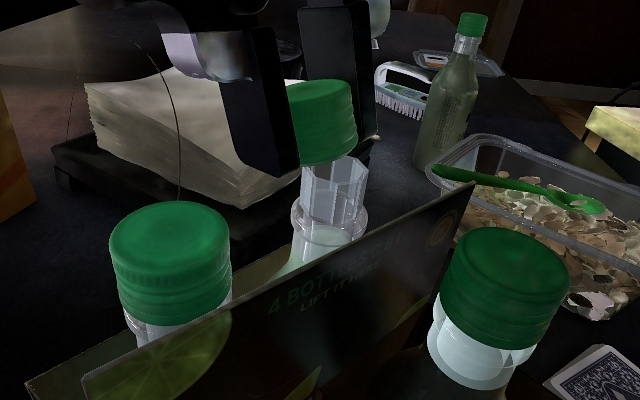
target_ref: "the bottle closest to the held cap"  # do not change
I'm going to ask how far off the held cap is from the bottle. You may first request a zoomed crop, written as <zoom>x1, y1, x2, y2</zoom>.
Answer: <zoom>230, 50, 400, 220</zoom>
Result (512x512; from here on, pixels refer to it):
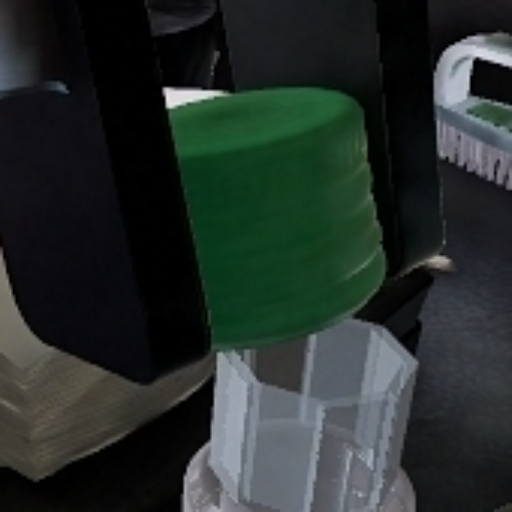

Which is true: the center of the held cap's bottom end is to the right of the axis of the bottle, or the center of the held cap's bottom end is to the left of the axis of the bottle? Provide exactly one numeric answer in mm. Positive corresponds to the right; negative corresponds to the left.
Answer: -6.5

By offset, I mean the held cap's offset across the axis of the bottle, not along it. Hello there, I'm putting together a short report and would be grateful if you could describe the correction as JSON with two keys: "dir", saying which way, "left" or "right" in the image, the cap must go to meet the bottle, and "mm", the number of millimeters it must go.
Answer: {"dir": "right", "mm": 6.5}

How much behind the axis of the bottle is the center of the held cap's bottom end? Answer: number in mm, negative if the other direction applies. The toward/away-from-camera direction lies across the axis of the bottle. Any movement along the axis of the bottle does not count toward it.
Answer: -1.8

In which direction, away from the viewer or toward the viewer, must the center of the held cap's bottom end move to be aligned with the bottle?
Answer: Away

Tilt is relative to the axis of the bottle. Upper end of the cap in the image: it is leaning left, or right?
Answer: left

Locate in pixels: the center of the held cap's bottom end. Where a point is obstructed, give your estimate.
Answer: (257, 303)

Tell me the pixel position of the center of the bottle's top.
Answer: (318, 355)

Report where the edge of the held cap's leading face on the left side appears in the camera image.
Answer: (132, 319)

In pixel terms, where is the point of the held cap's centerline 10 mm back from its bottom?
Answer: (240, 204)

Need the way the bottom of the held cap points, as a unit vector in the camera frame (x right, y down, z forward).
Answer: [0.16, 0.87, 0.46]

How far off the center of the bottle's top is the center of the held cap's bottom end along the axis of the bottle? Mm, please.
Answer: 5.9 mm

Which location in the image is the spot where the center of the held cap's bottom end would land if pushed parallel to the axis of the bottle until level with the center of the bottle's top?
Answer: (252, 356)

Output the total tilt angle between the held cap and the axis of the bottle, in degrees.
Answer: 16
